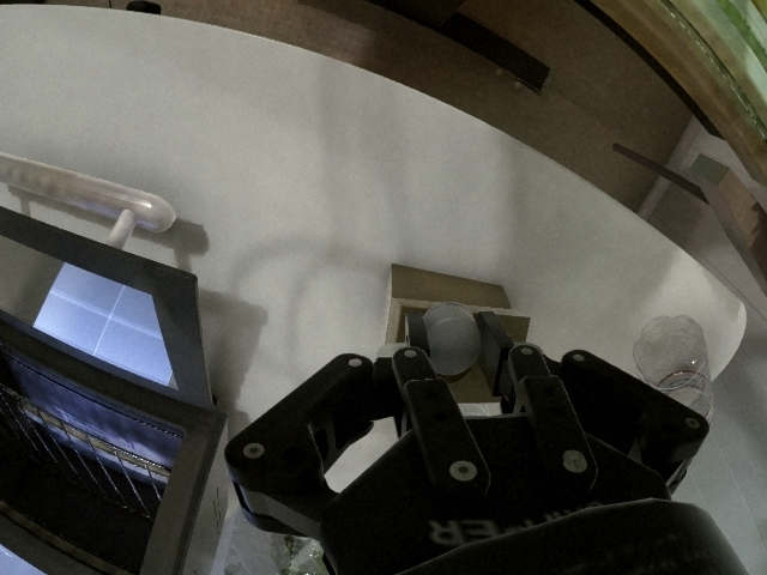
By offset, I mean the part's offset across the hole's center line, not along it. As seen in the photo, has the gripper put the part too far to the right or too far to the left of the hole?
It has put it too far to the left.

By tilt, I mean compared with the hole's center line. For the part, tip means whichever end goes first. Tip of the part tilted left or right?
Right

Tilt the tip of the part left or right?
Left

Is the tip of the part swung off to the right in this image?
Yes.

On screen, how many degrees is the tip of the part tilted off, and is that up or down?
9°, up

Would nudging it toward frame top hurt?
Yes
